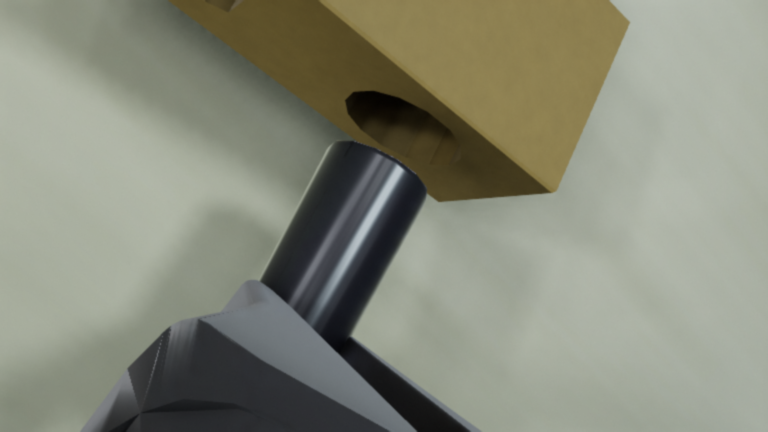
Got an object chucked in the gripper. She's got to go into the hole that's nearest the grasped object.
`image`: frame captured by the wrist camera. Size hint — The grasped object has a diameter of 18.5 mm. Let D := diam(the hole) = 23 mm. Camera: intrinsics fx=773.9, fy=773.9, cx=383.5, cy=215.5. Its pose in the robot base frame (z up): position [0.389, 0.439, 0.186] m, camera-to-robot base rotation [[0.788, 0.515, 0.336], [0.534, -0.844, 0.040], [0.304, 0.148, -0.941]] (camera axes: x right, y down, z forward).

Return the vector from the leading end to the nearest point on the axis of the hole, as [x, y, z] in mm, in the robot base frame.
[2.2, -1.4, -5.2]
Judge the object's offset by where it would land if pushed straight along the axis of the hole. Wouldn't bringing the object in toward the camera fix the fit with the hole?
No
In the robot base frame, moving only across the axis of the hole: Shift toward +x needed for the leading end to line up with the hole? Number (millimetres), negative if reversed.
2.2
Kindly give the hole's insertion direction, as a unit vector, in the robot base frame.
[0.00, 0.96, -0.27]
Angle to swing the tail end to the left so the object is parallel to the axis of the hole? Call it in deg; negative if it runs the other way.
-1
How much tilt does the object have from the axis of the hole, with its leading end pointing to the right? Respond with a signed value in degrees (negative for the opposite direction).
1
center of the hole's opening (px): [402, 129]
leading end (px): [379, 170]
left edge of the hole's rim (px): [345, 99]
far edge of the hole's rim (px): [391, 150]
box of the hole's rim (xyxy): [345, 91, 461, 165]
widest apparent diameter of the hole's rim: 128 px
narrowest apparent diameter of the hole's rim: 51 px
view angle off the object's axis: 71°
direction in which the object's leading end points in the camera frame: [0.45, -0.85, 0.28]
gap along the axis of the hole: 10.9 mm
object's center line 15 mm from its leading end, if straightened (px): [338, 248]
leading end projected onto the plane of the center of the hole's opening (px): [407, 116]
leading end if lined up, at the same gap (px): [375, 181]
